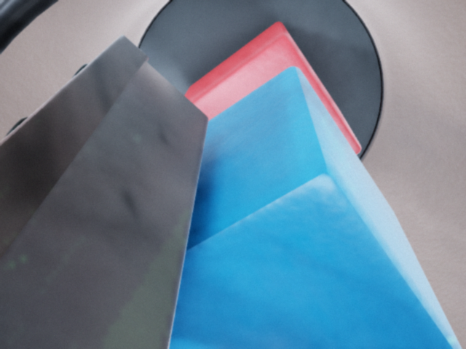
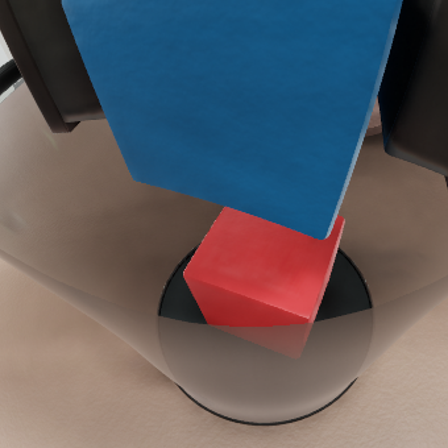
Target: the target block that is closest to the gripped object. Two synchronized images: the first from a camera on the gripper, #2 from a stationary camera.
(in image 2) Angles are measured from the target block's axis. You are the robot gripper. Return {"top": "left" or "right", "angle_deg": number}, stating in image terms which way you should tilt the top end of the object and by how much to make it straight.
{"top": "left", "angle_deg": 4}
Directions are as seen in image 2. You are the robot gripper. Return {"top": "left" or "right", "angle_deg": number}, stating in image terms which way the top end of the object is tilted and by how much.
{"top": "right", "angle_deg": 4}
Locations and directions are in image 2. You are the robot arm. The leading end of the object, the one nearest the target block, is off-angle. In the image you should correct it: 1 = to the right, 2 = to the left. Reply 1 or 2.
1
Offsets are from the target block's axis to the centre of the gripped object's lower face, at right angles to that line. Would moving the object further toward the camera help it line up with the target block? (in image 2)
No
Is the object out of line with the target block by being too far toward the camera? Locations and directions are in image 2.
Yes
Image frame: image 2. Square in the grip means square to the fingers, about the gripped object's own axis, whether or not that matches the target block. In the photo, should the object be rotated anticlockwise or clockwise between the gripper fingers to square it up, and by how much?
It should be rotated 10° anticlockwise between the fingers.
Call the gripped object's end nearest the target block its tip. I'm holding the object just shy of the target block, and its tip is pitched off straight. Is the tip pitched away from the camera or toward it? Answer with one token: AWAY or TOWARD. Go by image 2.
AWAY
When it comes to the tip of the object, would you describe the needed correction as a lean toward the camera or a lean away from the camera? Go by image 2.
Toward
